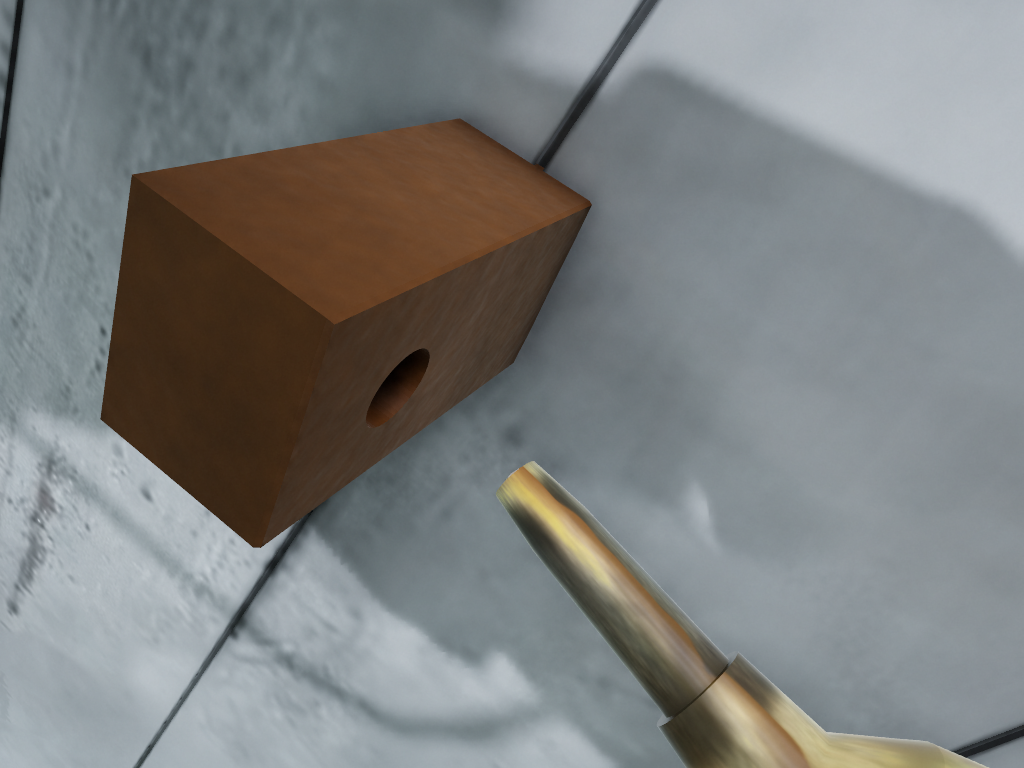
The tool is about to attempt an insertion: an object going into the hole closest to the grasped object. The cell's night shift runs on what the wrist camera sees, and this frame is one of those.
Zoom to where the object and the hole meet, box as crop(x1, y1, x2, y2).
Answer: crop(230, 270, 690, 730)
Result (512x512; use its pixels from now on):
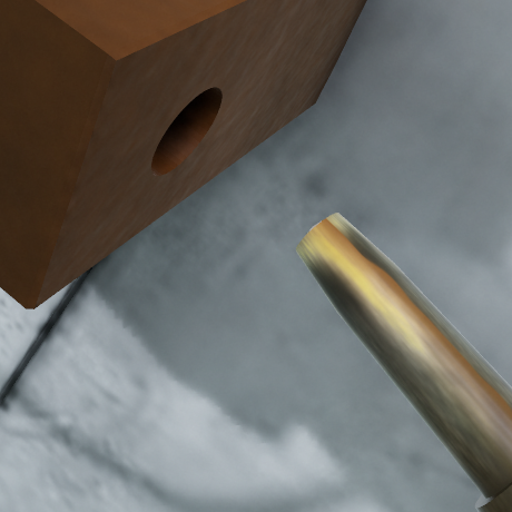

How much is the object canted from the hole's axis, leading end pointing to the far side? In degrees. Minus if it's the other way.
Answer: 5

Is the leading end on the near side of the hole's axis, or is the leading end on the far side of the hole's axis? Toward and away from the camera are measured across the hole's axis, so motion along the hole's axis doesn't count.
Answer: Far side

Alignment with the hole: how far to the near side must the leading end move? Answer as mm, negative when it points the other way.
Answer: 7.1

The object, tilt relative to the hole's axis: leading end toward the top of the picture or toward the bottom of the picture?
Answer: Up

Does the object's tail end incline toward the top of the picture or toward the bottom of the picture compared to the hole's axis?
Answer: Down

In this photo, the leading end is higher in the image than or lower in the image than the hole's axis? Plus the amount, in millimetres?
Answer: 0.1 mm lower

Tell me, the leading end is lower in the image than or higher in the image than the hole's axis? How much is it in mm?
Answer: 0.1 mm lower

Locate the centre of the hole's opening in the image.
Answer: (187, 131)

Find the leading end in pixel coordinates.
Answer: (312, 226)

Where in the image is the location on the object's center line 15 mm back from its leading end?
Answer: (415, 346)

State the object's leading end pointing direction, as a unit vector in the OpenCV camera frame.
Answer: [-0.64, -0.71, 0.31]

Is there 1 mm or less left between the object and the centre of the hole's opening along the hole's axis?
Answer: No

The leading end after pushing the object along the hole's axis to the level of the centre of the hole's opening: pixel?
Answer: (204, 146)

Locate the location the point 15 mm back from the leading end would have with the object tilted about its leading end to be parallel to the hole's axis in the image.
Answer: (439, 320)
